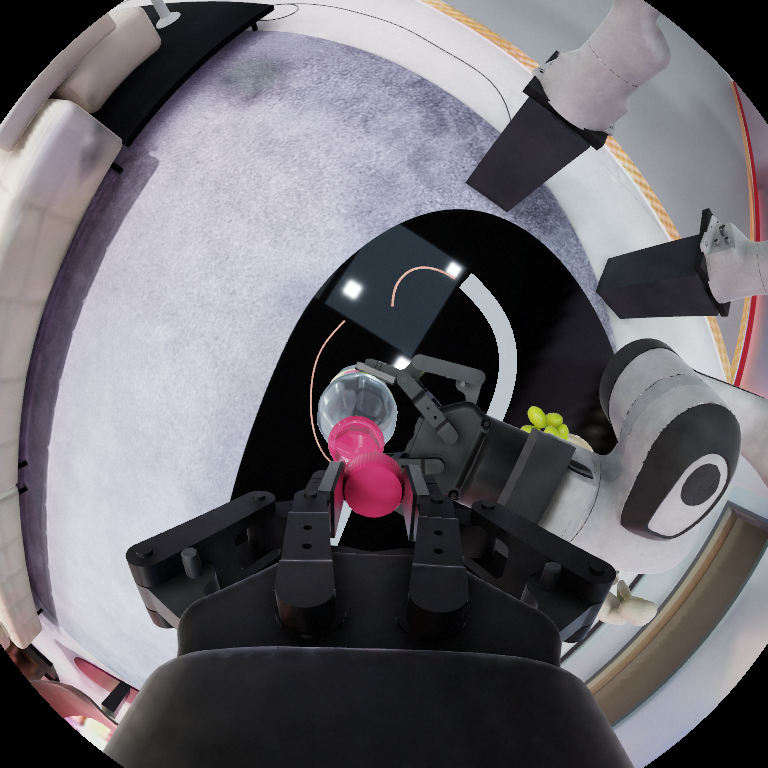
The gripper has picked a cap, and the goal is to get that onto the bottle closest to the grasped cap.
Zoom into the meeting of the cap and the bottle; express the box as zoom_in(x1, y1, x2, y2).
zoom_in(300, 400, 450, 550)
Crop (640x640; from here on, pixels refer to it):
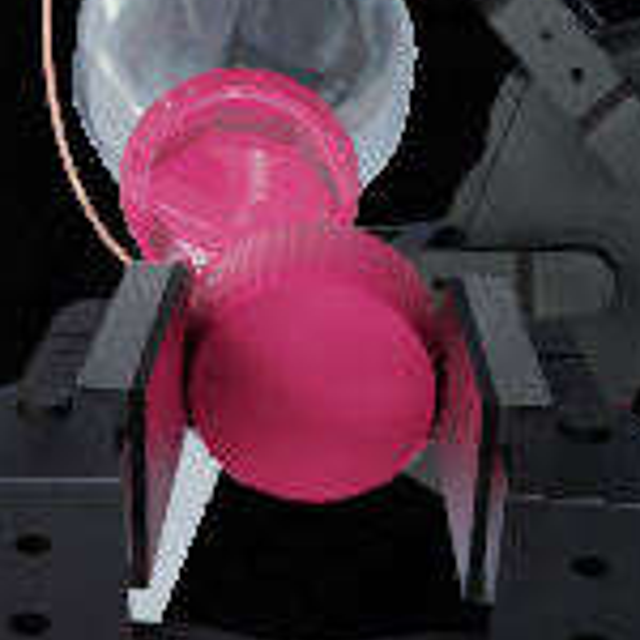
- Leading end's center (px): (315, 339)
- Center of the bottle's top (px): (239, 228)
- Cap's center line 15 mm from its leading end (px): (312, 392)
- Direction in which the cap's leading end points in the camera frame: [-0.01, -0.11, 0.99]
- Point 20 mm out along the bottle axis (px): (239, 291)
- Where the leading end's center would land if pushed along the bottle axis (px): (313, 326)
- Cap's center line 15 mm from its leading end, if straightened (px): (322, 394)
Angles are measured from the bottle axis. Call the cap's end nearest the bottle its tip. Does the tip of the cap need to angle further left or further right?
Further left
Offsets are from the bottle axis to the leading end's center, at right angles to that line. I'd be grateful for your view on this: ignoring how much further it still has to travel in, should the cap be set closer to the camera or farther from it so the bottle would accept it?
closer
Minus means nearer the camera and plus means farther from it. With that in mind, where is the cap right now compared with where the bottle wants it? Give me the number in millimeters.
+13.5 mm
